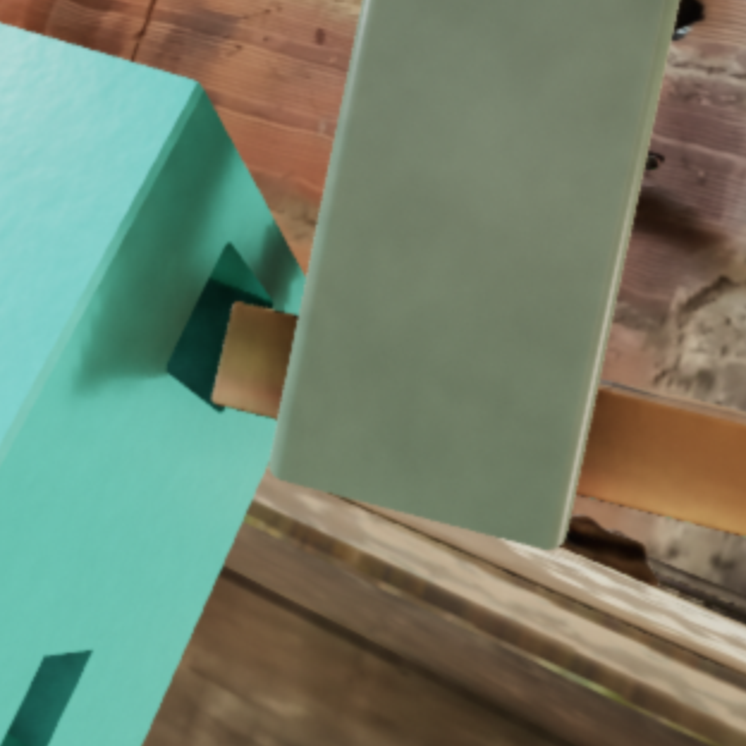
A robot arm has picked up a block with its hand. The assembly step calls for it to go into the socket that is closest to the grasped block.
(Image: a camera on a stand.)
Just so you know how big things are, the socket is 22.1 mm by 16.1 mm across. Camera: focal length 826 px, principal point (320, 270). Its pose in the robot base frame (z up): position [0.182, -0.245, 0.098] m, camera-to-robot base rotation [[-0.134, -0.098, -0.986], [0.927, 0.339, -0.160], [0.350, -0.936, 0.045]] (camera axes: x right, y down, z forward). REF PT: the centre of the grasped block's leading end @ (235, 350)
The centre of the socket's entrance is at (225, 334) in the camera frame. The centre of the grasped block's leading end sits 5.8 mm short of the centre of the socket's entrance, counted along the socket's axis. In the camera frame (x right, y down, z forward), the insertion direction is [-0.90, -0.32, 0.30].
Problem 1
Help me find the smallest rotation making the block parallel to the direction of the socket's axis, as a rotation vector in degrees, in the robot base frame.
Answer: [-8, 1, -5]
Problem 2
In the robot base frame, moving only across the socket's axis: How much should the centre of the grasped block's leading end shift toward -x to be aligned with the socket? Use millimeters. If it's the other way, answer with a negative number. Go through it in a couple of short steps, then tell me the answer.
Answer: Move toward the bottom of the picture ≈ -1.3 mm, along [0.08, -0.01, -1.00]
Move further from the camera ≈ 9.7 mm, along [-0.99, 0.14, -0.08]
x: -1.3 × 0.08 + 9.7 × -0.99 = -9.7 mm
Answer: +9.7
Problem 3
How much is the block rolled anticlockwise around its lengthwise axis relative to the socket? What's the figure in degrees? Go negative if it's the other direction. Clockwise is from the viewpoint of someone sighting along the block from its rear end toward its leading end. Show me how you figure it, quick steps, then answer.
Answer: Across its leading end, its midline runs from (224, 398) to (246, 303)
Matched to the socket, that would run from (221, 397) to (249, 305)
So it's rolled about 15° anticlockwise
Answer: +15
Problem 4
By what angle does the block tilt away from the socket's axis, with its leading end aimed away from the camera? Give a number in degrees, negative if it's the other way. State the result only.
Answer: -5
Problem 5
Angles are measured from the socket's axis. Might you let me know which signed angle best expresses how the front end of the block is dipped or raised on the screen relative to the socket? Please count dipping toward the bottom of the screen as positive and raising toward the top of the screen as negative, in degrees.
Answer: +8°
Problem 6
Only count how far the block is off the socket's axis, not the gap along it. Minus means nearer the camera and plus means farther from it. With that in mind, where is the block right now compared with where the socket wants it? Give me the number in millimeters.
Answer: -9.7 mm
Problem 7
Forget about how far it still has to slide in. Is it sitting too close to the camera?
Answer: Yes
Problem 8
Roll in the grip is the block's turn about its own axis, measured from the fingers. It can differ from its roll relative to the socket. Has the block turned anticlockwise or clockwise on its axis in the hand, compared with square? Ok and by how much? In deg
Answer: 1 degree anticlockwise
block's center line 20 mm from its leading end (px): (422, 395)
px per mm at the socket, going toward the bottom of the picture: 8.5
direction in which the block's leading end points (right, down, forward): [-0.96, -0.21, 0.20]
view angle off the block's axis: 74 degrees
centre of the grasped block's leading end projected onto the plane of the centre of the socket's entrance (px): (189, 332)
